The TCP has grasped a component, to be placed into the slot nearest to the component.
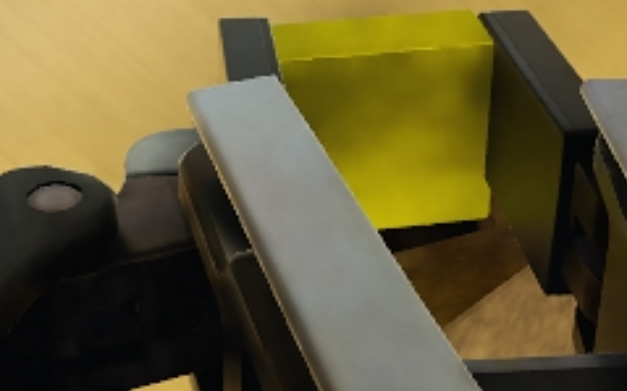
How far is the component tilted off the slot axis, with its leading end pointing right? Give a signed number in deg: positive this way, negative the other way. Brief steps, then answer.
Leading end at (366, 208)
20 mm back along its center line: (371, 80)
If it were straight, that would be at (340, 83)
The difference has a component of 31.4 px right
At about 7.44 px/mm, that's 31.4 / 7.44 = 4.2 mm
Its back end leans asin(4.2 / 20) = 12° that way, so its leading end points left
So: -12

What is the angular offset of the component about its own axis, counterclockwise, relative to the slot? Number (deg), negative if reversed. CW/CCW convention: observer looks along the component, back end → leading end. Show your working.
Across its leading end, its midline runs from (256, 219) to (475, 197)
Matched to the slot, that would run from (255, 216) to (476, 200)
So it's rolled about 3° counterclockwise
So: 3

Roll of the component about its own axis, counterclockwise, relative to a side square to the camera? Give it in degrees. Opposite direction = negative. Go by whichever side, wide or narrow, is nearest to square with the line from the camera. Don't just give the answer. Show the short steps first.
Across its leading end, its midline runs from (256, 219) to (475, 197)
Square to the camera, that would run from (254, 202) to (482, 214)
So it's rolled about 17° counterclockwise
So: 17

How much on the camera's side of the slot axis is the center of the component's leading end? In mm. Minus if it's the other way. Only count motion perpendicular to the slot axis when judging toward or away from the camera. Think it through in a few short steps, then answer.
Leading end at (366, 208), slot at (377, 230)
Gap along the axis ≈ 9.0 mm
Pushed straight in, it lands at (378, 261)
Its miss has a component of 30.1 px toward the camera
Scale that way ≈ 3.78 px/mm
Offset = 30.1 / 3.78 = 8.0 mm
So: 8.0

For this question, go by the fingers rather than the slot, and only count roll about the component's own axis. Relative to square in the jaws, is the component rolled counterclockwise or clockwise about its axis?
counterclockwise

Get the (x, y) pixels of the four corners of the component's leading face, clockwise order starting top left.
(247, 197), (460, 176), (490, 220), (264, 243)

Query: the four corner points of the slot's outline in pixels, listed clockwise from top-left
(263, 235), (470, 181), (498, 225), (277, 284)

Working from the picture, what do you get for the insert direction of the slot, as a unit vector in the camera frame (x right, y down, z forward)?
[0.23, 0.89, 0.38]

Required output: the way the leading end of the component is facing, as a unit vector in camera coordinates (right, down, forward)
[0.02, 0.91, 0.40]
